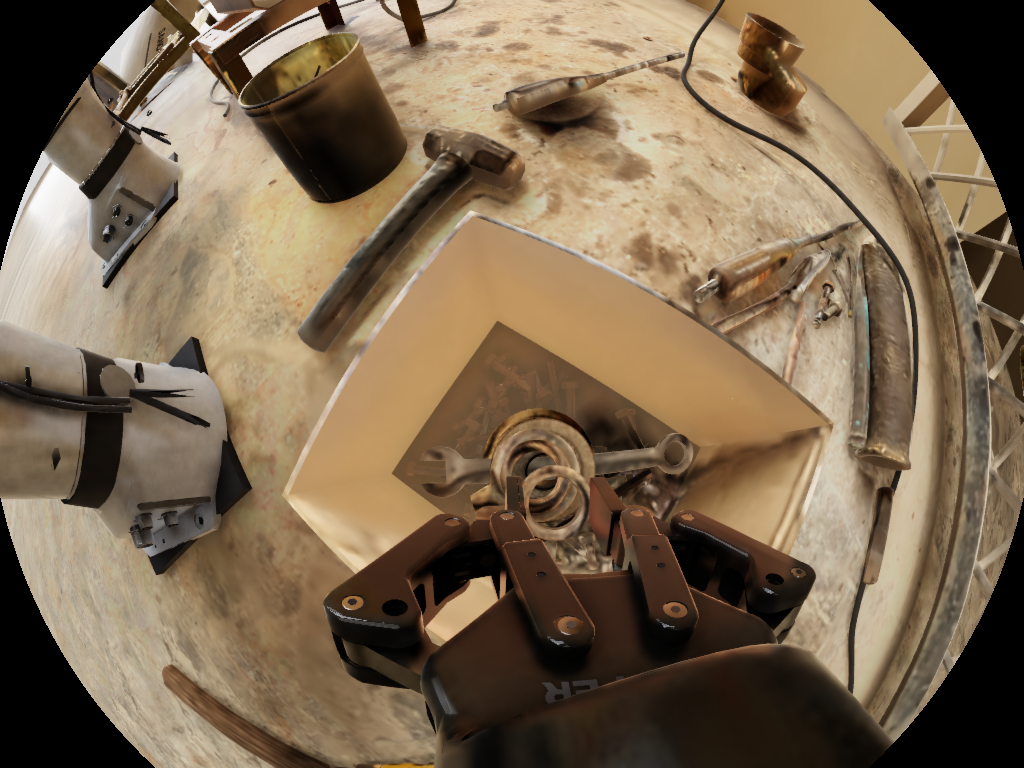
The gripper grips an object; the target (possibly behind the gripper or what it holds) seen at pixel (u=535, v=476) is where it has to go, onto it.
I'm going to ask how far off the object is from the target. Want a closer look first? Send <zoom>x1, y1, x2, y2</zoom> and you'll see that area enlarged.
<zoom>430, 420, 650, 640</zoom>
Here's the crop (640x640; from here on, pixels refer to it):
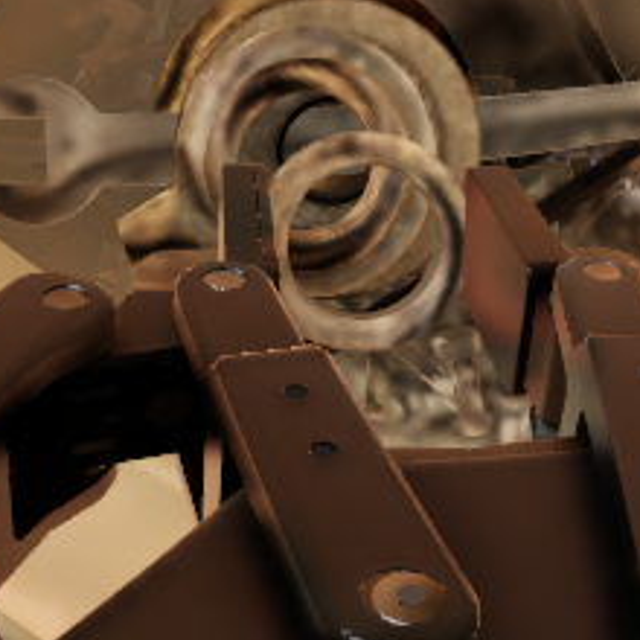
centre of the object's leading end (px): (360, 239)
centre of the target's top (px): (305, 165)
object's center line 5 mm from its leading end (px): (365, 243)
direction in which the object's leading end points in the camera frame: [-0.04, 0.20, 0.98]
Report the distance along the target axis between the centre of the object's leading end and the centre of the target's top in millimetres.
Can't tell exactly from nearly end-on: probably 0 to 6 mm. A look from the side would help.
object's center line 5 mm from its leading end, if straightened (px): (363, 243)
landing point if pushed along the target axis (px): (358, 236)
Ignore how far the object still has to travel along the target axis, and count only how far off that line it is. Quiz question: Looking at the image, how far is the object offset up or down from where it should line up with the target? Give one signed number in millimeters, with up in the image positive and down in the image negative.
-12.2 mm
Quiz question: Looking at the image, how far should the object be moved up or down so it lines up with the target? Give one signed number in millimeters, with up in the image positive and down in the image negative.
+12.2 mm
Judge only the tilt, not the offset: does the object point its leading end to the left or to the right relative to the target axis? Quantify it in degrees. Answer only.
left, 4°
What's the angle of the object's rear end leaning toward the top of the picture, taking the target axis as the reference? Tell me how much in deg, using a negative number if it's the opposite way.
+1
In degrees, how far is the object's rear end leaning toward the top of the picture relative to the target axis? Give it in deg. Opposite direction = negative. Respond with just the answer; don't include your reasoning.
+1
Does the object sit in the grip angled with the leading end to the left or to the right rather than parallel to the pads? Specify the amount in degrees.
0°
